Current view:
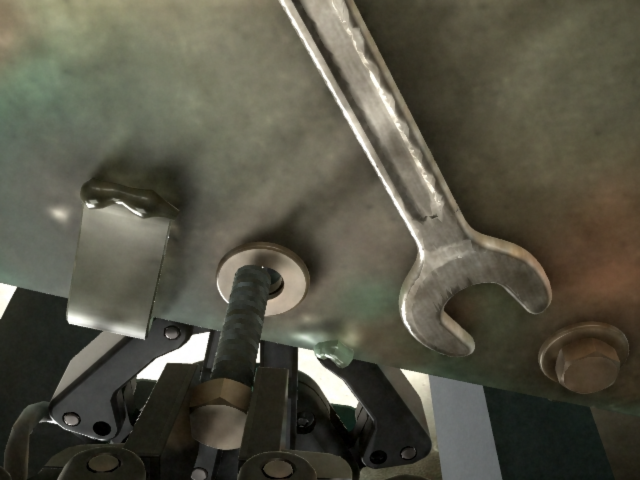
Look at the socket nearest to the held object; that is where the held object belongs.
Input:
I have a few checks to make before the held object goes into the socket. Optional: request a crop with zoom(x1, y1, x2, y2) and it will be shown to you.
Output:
zoom(180, 220, 340, 380)
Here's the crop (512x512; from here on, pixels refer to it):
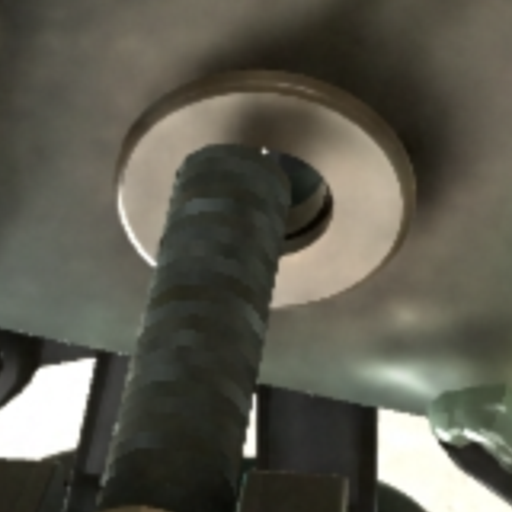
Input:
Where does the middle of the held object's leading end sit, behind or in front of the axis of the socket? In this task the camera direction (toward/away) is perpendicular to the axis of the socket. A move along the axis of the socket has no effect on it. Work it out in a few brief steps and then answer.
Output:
Leading end at [234, 181], socket at [263, 203]
Gap along the axis ≈ 1.5 mm
Pushed straight in, it lands at [236, 169]
Its miss has a component of 30.4 px toward the viewer
Scale that way ≈ 9.77 px/mm
Offset = 30.4 / 9.77 = 3.1 mm
Answer: in front
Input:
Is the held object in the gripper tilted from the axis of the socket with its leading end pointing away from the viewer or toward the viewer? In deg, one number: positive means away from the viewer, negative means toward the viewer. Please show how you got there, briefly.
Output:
If it were straight, the held object would be seen about 40° from end-on
It's seen about 41° from end-on
Its rear end leans 41 - 40 = 1° away from the viewer, so its leading end points toward the viewer
Answer: -1
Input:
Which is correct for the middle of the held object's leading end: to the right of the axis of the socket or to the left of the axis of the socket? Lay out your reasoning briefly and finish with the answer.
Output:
Leading end at [234, 181], socket at [263, 203]
Gap along the axis ≈ 1.5 mm
Pushed straight in, it lands at [236, 169]
Its miss has a component of 31.4 px to the left
Scale that way ≈ 12.77 px/mm
Offset = 31.4 / 12.77 = 2.5 mm
Answer: left
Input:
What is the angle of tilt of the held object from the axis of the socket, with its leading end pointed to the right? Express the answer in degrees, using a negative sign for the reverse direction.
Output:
3
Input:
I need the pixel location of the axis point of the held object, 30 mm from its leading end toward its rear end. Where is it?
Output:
[173, 468]
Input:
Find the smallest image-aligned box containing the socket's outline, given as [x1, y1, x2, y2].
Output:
[192, 148, 333, 256]
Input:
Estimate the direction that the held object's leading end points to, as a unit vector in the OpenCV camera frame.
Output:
[0.07, -0.61, 0.79]
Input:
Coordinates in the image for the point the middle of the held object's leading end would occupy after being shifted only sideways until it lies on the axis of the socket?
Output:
[261, 215]
